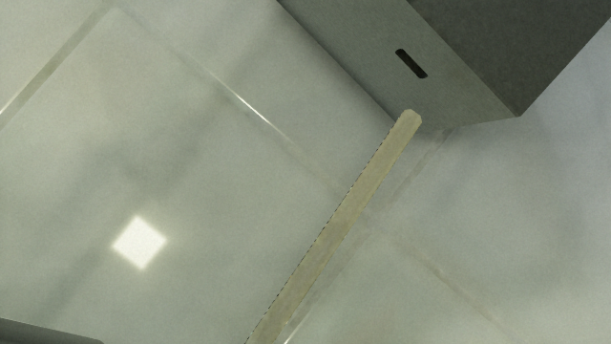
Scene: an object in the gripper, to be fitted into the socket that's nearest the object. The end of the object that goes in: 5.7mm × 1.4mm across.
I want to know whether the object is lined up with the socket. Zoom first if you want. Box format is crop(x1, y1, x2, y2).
crop(310, 0, 510, 200)
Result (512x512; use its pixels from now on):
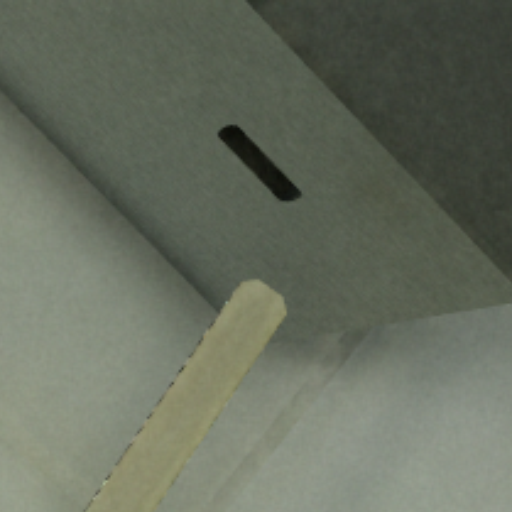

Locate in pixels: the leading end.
(269, 289)

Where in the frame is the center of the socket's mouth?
(259, 164)

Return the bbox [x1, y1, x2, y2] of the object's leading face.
[244, 272, 294, 307]

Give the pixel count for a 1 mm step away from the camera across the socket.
3.5

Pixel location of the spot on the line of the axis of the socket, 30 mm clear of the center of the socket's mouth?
(57, 376)

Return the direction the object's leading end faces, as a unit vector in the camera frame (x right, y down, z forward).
[0.57, -0.81, 0.14]

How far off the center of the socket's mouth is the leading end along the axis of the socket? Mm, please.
9 mm

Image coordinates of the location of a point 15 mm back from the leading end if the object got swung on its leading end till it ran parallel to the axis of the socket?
(168, 397)

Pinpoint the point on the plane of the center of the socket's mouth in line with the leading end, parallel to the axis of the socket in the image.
(329, 225)

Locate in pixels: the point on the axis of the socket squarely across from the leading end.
(198, 227)

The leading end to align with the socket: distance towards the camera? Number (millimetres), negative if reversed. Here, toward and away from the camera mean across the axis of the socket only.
-1

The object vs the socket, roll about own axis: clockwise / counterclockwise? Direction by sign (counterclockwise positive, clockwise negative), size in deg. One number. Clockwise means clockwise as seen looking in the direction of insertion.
+8

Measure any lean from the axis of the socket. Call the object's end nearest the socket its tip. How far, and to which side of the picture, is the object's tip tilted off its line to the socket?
8° to the left

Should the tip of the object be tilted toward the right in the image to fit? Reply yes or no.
yes
